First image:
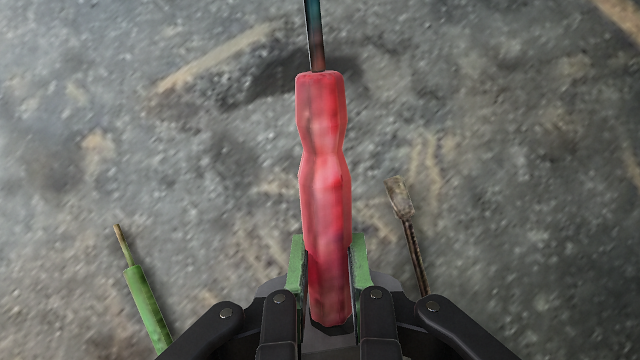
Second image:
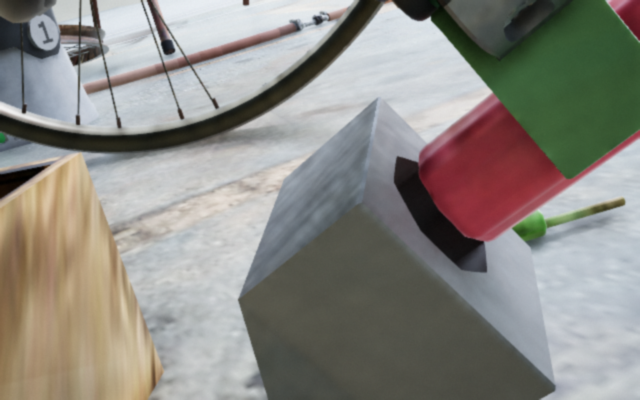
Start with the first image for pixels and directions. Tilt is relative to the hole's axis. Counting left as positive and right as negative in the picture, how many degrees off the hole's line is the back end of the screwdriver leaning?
4°

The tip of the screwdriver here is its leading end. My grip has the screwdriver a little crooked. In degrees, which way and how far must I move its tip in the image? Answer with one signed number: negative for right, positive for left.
4°

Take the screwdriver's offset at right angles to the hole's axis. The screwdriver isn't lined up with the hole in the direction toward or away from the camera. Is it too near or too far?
Too near

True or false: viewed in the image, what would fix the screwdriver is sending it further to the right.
True

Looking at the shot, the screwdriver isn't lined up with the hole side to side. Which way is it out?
Left
